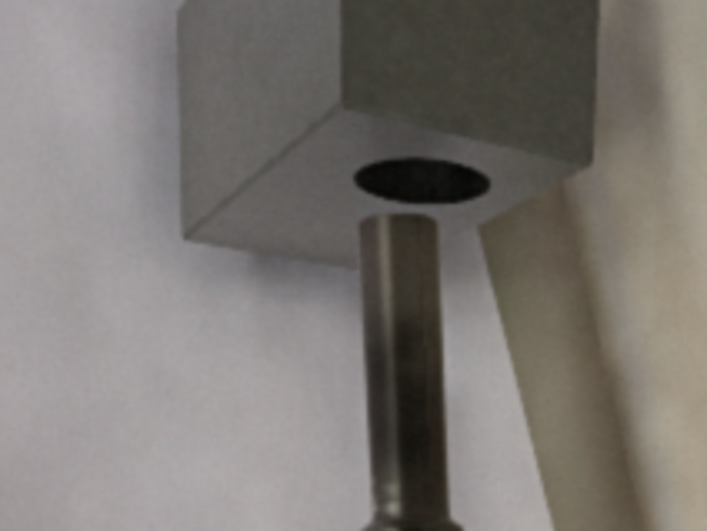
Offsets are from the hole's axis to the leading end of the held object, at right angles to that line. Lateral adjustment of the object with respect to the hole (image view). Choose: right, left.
Right
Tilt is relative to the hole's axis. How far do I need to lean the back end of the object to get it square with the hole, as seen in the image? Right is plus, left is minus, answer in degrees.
-3°
